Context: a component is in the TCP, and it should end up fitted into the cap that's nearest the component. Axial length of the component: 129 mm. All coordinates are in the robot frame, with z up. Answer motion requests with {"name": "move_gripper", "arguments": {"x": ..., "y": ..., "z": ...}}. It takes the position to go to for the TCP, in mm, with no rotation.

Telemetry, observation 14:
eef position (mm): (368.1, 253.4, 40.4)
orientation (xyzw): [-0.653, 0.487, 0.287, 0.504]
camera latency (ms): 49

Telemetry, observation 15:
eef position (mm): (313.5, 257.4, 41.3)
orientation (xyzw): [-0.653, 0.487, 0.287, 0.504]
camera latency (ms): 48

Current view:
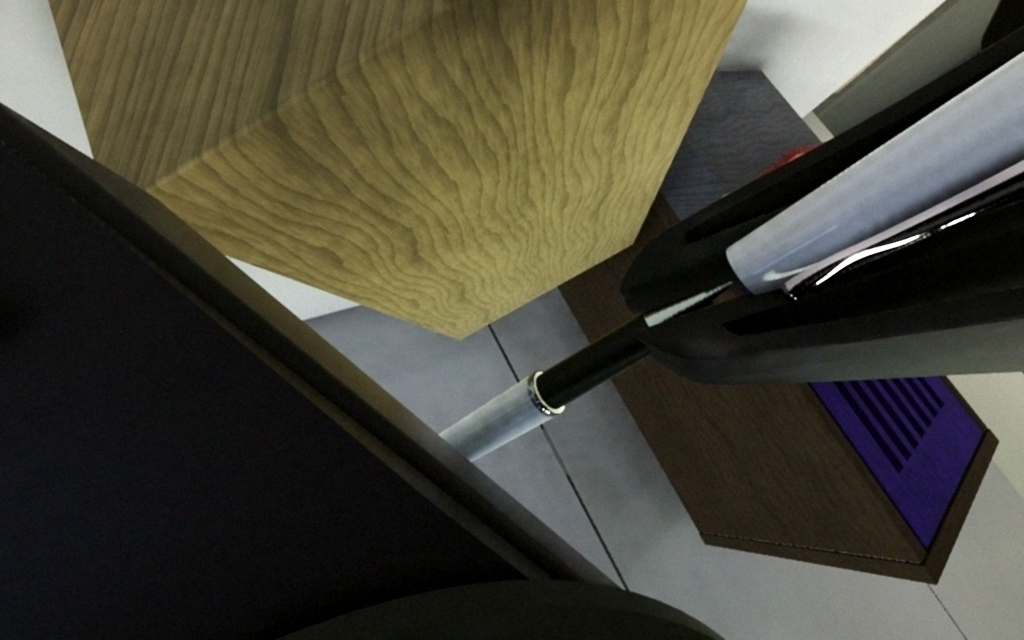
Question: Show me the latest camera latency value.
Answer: 48 ms
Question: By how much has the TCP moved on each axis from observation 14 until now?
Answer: (-54.6, 4.0, 0.9)
